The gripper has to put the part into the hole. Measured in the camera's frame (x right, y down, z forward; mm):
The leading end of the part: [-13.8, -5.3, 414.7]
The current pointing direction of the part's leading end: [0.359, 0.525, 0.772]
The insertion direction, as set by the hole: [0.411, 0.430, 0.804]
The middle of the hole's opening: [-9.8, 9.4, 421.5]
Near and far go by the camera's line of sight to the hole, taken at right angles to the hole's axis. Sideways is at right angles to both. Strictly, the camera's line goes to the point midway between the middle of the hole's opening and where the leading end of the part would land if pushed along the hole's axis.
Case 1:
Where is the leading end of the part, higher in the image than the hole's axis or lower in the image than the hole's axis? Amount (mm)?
8 mm higher
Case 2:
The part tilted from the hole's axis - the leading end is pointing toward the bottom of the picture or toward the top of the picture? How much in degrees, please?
6.0° down
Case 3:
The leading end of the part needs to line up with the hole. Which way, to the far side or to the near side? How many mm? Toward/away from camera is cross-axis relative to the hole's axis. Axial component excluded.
6 mm to the near side
